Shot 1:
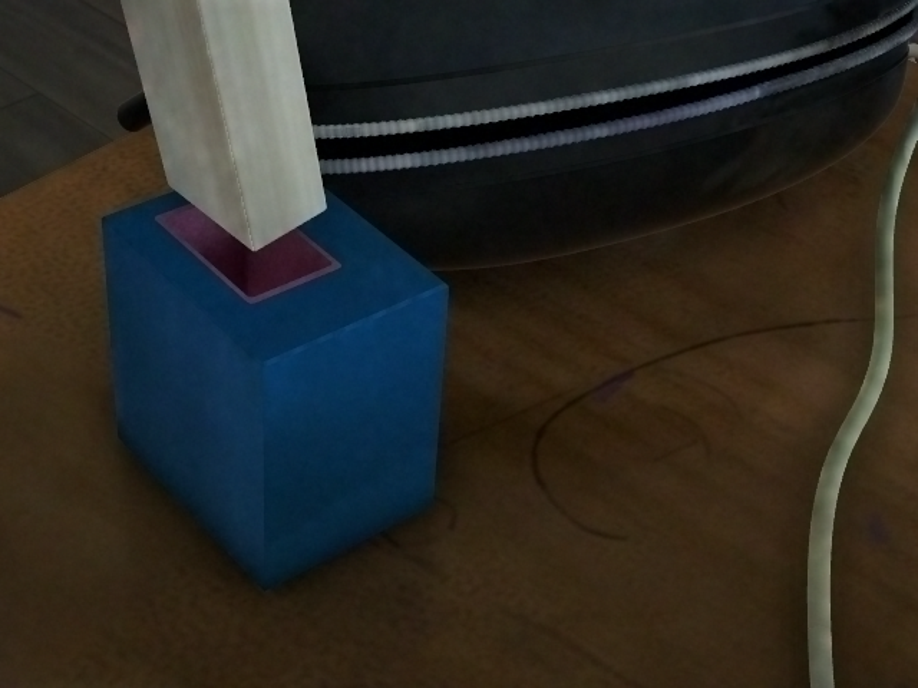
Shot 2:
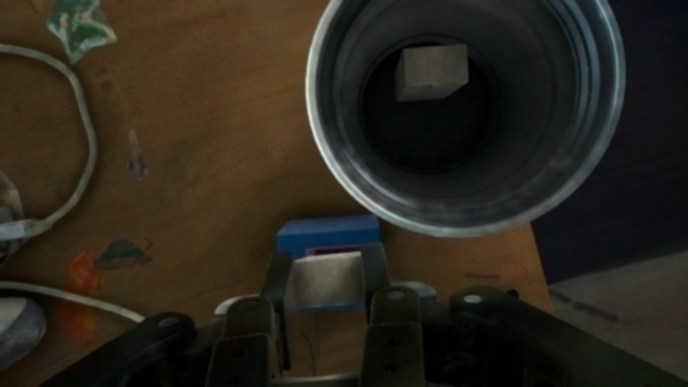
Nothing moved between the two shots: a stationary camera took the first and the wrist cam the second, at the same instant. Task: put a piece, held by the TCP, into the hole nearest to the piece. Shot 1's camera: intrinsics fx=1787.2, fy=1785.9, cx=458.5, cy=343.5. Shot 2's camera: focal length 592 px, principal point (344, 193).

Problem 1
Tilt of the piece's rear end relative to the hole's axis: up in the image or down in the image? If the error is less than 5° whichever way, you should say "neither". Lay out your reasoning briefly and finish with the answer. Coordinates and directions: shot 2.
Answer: Leading end at (337, 270)
50 mm back along its center line: (332, 277)
If it were straight, that would be at (331, 302)
The difference has a component of 24.4 px up in the image
At about 2.77 px/mm, that's 24.4 / 2.77 = 8.8 mm
Its rear end leans asin(8.8 / 50) = 10° that way, so its leading end points down in the image
Final answer: up

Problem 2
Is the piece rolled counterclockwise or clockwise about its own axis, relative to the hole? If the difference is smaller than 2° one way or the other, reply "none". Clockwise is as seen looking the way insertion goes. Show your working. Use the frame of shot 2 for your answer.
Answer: Across its leading end, its midline runs from (310, 273) to (365, 267)
Matched to the hole, that would run from (310, 272) to (365, 268)
So it's rolled about 1° counterclockwise
Final answer: none

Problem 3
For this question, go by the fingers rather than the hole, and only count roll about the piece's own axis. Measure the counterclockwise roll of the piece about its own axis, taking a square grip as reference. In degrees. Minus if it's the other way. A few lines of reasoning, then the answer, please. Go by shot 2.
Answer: Across its leading end, its midline runs from (310, 273) to (365, 267)
Square in the fingers, that would run from (310, 272) to (365, 268)
So it's rolled about 1° counterclockwise
Final answer: 1

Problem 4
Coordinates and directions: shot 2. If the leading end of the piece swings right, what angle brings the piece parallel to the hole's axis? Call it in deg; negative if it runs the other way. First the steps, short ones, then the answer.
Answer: Leading end at (337, 270)
50 mm back along its center line: (332, 277)
If it were straight, that would be at (331, 302)
The difference has a component of 1.7 px right
At about 2.82 px/mm, that's 1.7 / 2.82 = 0.6 mm
Its rear end leans asin(0.6 / 50) = 1° that way, so its leading end points left
Final answer: 1
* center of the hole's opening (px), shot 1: (246, 241)
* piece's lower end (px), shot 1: (246, 197)
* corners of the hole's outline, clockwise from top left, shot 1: (161, 219), (243, 189), (334, 264), (250, 298)
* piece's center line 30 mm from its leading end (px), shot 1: (212, 42)
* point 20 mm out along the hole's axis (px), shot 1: (245, 137)
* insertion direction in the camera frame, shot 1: [-0.06, 0.78, 0.62]
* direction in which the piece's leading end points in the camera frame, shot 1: [0.09, 0.72, 0.69]
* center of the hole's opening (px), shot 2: (338, 265)
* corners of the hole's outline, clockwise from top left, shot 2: (308, 250), (366, 246), (368, 281), (311, 285)
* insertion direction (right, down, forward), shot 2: [0.04, -0.10, 0.99]
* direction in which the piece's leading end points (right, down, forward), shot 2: [0.03, 0.08, 1.00]
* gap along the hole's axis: 8.6 mm
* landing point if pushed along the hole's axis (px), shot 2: (338, 266)
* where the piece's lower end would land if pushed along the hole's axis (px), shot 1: (247, 241)
